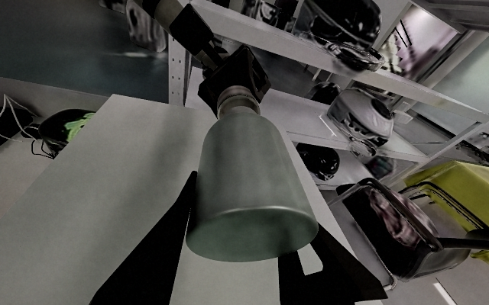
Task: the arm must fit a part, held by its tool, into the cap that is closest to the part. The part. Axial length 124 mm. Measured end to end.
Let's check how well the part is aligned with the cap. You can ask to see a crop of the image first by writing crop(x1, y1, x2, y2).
crop(90, 20, 360, 290)
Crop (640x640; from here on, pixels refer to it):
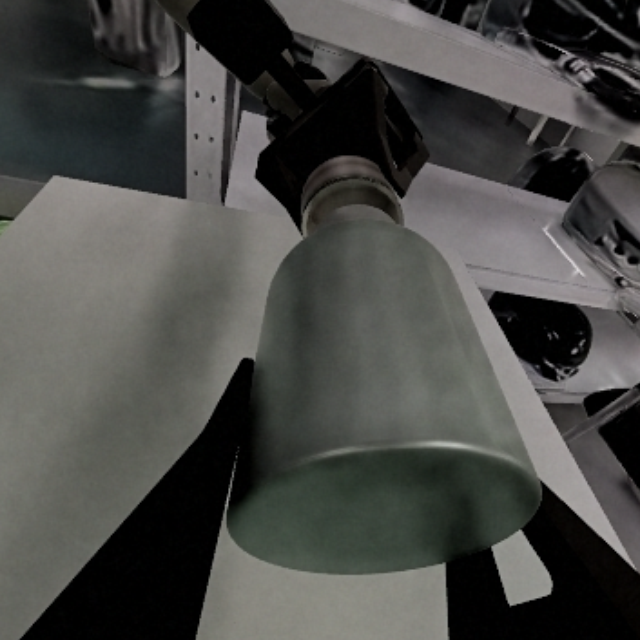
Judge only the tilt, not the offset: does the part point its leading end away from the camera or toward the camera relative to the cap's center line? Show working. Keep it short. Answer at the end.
Leading end at [357, 246]
50 mm back along its center line: [364, 316]
If it were straight, that would be at [371, 320]
The difference has a component of 5.6 px toward the camera
At about 1.85 px/mm, that's 5.6 / 1.85 = 3.0 mm
Its back end leans asin(3.0 / 50) = 3° that way, so its leading end points away from the camera
Answer: Away
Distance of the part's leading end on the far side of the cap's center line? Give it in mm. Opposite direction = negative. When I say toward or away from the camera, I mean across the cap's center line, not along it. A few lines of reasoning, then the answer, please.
Leading end at [357, 246], cap at [353, 227]
Gap along the axis ≈ 16.3 mm
Pushed straight in, it lands at [353, 227]
Its miss has a component of 0.3 px toward the camera
Scale that way ≈ 1.73 px/mm
Offset = 0.3 / 1.73 = 0.2 mm
Answer: -0.2
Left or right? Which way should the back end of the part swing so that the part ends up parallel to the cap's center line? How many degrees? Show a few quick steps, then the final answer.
Leading end at [357, 246]
50 mm back along its center line: [364, 316]
If it were straight, that would be at [371, 320]
The difference has a component of 5.8 px left
At about 2.65 px/mm, that's 5.8 / 2.65 = 2.2 mm
Its back end leans asin(2.2 / 50) = 3° that way, so its leading end points right
Answer: 3 degrees right
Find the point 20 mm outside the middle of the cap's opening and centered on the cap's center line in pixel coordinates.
[357, 250]
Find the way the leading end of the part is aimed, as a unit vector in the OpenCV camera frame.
[-0.07, -0.66, 0.75]
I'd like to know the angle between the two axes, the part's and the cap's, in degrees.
4
